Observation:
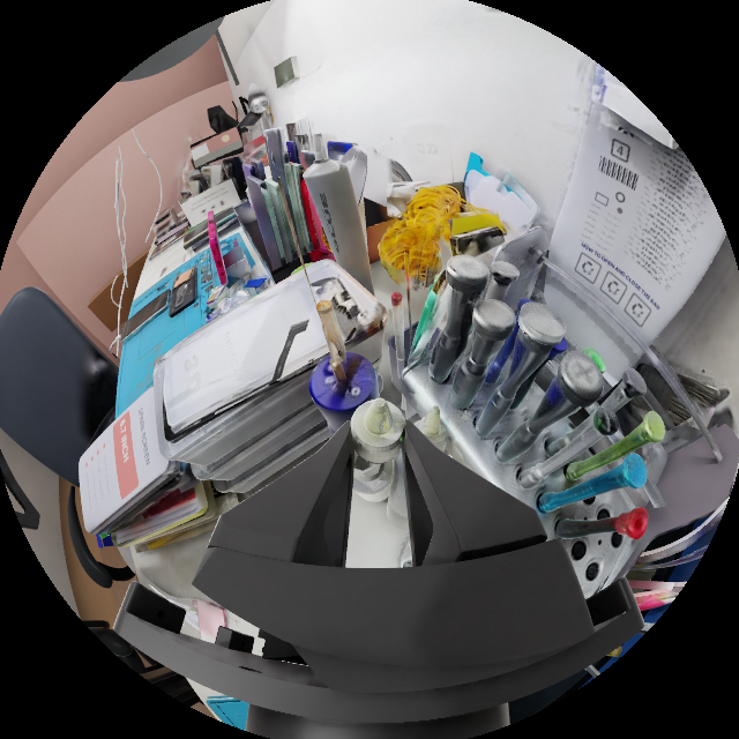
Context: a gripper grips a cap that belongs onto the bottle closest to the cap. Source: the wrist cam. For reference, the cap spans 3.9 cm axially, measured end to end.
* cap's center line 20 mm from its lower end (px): [377, 424]

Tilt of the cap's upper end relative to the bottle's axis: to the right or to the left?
right

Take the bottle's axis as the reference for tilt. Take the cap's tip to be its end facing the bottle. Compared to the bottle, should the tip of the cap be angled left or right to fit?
Right.
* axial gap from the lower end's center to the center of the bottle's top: 25.3 mm
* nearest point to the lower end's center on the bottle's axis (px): [353, 445]

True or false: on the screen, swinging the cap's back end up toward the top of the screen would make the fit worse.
True
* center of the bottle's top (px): [362, 457]
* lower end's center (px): [377, 441]

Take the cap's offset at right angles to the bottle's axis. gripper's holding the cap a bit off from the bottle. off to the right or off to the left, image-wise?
to the right

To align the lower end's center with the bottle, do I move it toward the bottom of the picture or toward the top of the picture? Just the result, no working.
down

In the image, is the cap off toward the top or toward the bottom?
Top
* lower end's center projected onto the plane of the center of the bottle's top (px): [381, 453]
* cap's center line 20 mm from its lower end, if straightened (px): [372, 426]
